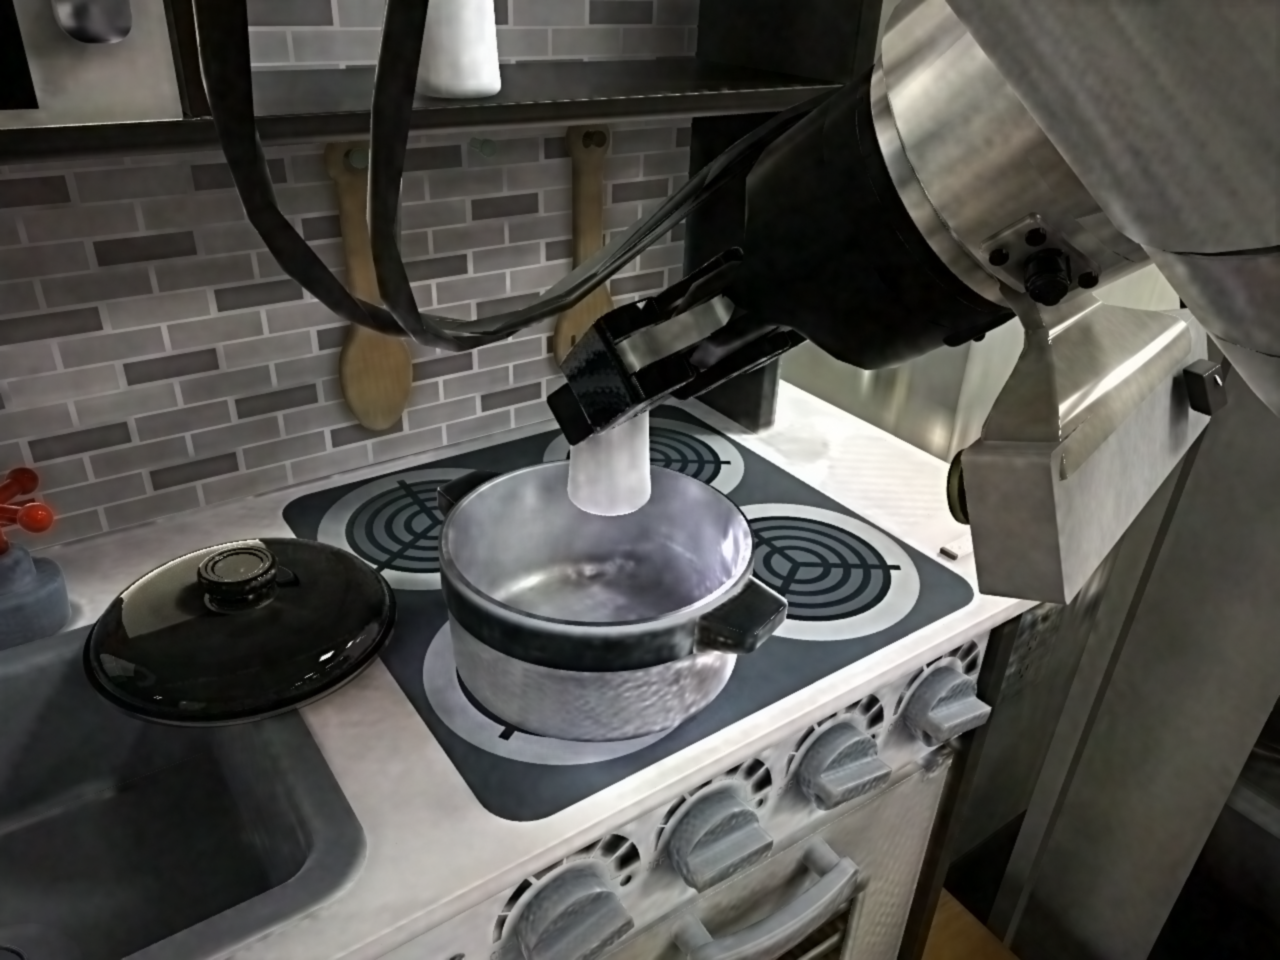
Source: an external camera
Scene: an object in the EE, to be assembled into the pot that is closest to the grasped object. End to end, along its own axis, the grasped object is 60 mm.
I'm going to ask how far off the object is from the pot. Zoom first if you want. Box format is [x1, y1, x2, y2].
[300, 240, 840, 780]
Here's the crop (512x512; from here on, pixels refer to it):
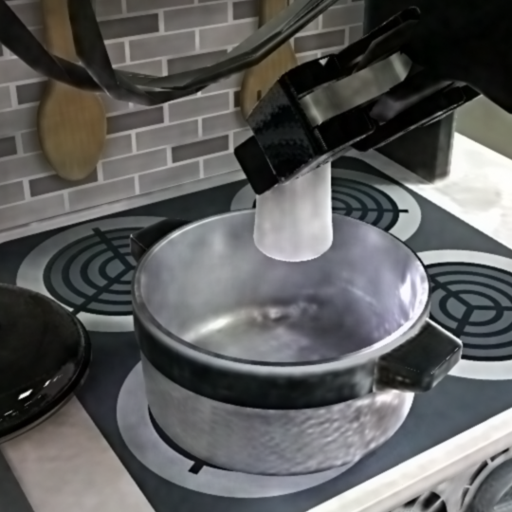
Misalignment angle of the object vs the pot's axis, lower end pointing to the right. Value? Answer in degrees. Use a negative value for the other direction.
0
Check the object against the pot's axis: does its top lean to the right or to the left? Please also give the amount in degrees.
0°
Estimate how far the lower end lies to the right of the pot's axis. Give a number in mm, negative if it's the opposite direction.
4.2
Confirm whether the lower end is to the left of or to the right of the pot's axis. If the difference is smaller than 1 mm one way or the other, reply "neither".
right
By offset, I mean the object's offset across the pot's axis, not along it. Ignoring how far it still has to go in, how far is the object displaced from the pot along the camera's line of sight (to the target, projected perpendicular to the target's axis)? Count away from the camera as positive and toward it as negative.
+23.6 mm
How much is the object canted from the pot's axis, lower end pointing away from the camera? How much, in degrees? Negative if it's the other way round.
0
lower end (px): (293, 243)
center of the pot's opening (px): (282, 275)
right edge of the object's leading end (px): (330, 244)
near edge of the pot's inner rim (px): (279, 361)
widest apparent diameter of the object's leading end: 75 px
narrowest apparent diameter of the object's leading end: 38 px
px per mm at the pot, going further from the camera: 1.3
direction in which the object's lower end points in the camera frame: [-0.03, 0.87, 0.49]
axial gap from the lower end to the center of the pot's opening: 1.4 mm
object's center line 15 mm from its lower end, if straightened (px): (293, 213)
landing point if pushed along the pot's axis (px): (293, 246)
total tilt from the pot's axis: 0°
